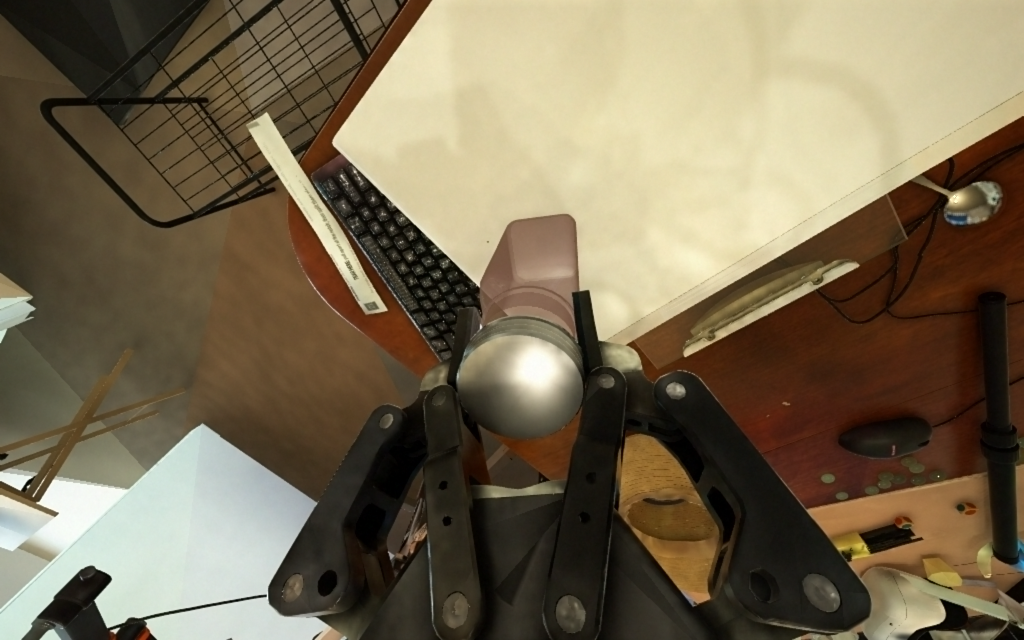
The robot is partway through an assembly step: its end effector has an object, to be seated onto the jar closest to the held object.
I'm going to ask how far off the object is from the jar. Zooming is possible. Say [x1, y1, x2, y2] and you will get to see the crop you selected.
[440, 220, 650, 430]
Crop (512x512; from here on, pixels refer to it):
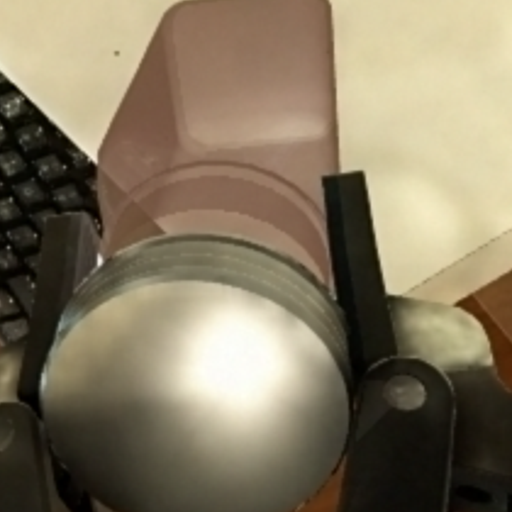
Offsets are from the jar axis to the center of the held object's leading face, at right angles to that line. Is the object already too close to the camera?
No
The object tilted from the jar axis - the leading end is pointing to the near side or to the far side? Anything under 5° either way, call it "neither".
far side
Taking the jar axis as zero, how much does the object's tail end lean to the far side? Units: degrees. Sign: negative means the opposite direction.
-7
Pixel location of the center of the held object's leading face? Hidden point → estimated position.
(203, 368)
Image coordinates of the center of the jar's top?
(208, 314)
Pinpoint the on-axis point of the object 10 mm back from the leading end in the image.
(198, 409)
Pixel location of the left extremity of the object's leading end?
(53, 351)
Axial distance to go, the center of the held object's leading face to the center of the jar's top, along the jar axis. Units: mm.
11 mm
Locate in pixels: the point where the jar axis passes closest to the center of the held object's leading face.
(204, 359)
